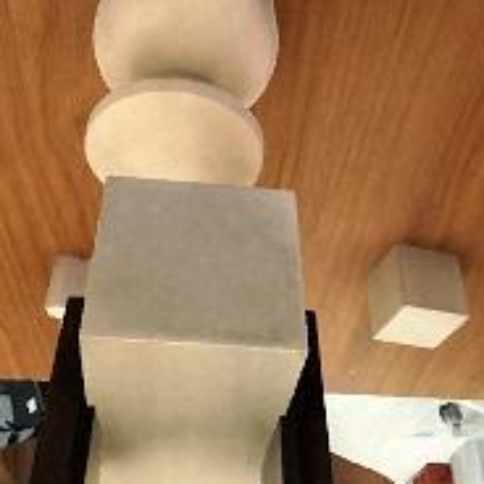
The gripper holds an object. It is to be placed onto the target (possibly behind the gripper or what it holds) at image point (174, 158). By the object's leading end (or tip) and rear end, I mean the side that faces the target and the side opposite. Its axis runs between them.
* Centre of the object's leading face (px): [190, 293]
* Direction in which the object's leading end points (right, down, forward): [0.00, -0.74, 0.67]
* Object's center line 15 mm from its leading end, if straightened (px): [184, 368]
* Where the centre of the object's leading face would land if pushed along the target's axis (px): [201, 142]
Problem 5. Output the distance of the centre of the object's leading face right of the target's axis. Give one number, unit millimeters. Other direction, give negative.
+5.8
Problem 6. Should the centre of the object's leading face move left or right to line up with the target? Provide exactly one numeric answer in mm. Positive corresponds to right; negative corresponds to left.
-5.8
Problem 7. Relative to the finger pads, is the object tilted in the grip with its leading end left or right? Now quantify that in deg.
0°
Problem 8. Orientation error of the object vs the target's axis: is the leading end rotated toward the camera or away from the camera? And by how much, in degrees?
Away, 4°
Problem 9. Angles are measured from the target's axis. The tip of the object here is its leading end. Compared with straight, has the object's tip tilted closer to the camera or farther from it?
Farther from the camera.
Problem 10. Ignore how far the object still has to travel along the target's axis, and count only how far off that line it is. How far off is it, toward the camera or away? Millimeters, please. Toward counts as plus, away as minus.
+6.2 mm
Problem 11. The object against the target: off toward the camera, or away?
toward the camera
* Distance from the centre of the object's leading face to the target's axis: 8.5 mm
